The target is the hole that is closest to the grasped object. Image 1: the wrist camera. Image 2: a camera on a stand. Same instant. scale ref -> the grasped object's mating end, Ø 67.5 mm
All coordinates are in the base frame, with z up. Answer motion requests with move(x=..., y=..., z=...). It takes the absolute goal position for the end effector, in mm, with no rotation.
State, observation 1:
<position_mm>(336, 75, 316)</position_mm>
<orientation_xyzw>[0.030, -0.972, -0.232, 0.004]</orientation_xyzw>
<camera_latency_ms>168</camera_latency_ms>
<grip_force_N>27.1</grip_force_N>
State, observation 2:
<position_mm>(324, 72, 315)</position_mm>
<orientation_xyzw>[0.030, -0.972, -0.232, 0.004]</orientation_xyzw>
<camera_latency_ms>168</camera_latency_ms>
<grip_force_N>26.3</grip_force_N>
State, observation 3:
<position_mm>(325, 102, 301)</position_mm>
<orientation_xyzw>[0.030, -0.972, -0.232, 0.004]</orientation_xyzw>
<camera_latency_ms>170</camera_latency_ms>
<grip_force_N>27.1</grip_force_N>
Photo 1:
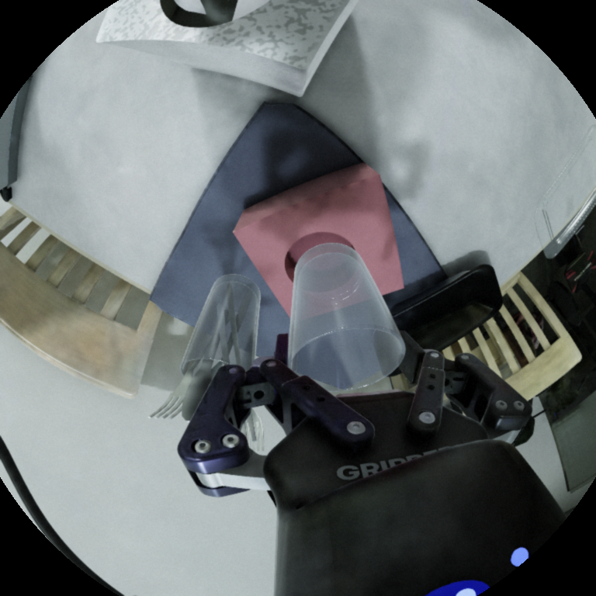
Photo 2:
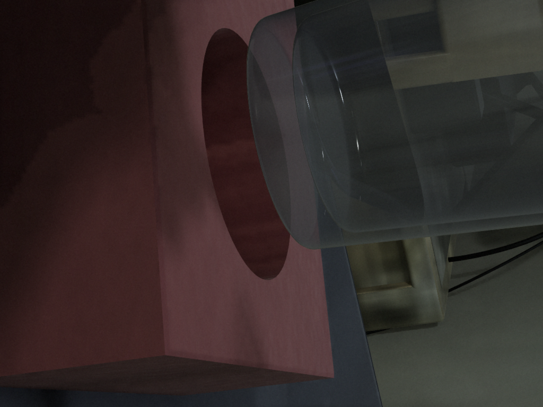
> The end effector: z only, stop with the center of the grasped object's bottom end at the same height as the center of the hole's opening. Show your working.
Now at (325, 102, 301)
Move by (0, 0, -9)
x: 325 + 0 = 325
y: 102 + 0 = 102
z: 301 - 9 = 292
=> move(x=325, y=102, z=292)
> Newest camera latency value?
170 ms
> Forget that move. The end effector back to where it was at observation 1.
move(x=336, y=75, z=316)
